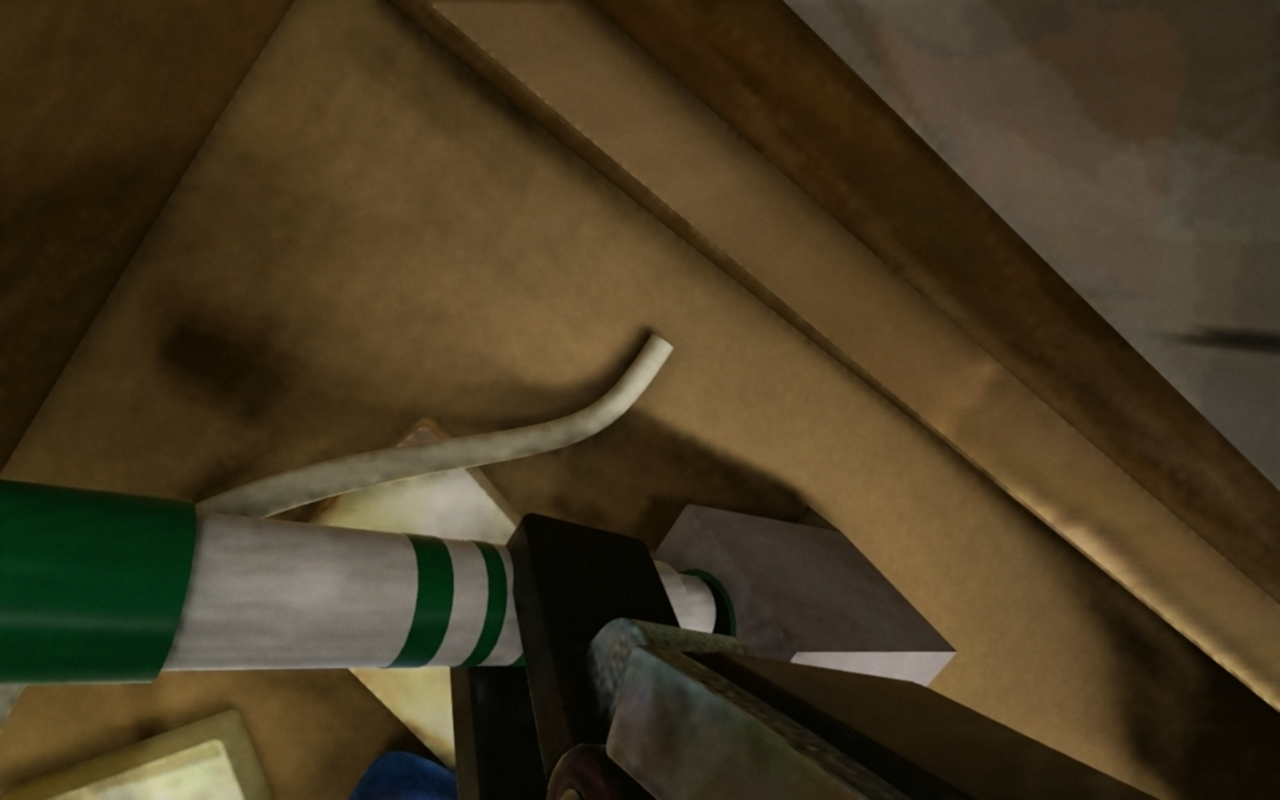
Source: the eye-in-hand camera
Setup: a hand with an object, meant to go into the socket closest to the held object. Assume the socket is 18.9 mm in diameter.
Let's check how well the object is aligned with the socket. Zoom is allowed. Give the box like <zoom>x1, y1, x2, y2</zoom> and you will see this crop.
<zoom>410, 310, 870, 770</zoom>
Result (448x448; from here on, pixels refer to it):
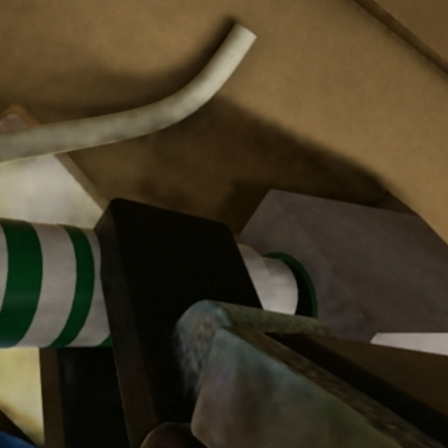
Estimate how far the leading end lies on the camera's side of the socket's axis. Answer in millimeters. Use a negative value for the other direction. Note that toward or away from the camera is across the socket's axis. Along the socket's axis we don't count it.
1.6
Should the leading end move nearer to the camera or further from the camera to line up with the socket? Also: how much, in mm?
1.6 mm further
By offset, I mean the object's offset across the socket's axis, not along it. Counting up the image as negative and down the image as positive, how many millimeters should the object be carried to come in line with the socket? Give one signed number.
+2.7 mm
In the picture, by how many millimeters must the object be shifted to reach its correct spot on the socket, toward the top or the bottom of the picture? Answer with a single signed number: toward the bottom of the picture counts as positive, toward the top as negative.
+2.7 mm
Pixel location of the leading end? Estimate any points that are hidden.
(272, 294)
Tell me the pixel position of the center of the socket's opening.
(274, 310)
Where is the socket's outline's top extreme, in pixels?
(275, 258)
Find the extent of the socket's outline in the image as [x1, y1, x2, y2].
[241, 259, 312, 363]
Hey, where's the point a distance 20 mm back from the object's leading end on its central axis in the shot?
(189, 290)
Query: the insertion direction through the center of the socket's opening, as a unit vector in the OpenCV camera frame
[0.75, 0.22, 0.63]
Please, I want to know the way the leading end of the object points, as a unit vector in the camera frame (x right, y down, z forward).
[0.75, 0.22, 0.63]
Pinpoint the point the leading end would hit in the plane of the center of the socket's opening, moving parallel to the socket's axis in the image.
(281, 295)
